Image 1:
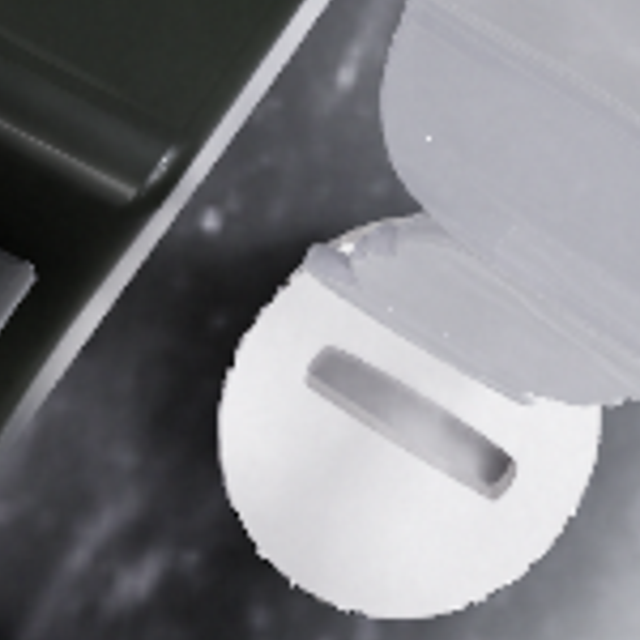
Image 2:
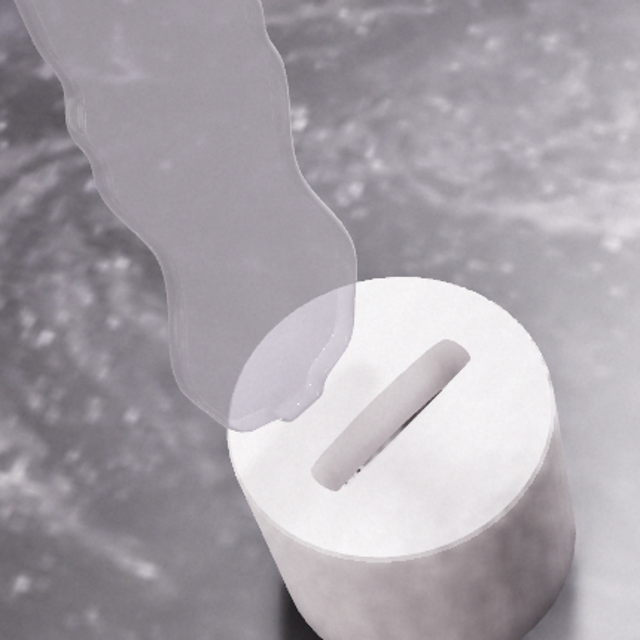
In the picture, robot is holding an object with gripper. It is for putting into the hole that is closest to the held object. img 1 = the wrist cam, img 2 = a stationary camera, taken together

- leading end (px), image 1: (401, 322)
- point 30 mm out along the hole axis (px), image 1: (411, 467)
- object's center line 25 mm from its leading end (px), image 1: (441, 316)

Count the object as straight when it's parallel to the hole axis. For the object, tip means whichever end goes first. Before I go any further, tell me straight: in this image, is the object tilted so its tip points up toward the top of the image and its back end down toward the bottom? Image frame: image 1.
No
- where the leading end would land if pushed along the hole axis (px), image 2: (304, 414)
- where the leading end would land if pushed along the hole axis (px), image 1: (401, 321)

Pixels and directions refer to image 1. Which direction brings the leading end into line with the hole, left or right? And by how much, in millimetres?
1.5 mm right

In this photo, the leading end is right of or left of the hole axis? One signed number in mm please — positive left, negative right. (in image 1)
1.5
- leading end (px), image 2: (302, 409)
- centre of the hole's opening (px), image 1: (412, 421)

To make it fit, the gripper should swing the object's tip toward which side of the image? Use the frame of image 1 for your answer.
Right

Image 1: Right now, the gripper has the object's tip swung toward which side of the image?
Left
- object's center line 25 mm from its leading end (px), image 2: (244, 267)

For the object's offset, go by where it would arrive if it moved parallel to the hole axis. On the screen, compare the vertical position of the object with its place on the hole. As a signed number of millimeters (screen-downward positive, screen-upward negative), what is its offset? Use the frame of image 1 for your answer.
-10.8 mm

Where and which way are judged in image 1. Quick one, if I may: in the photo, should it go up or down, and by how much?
Down, 10.8 mm
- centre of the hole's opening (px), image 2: (390, 413)
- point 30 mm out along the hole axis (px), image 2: (348, 275)
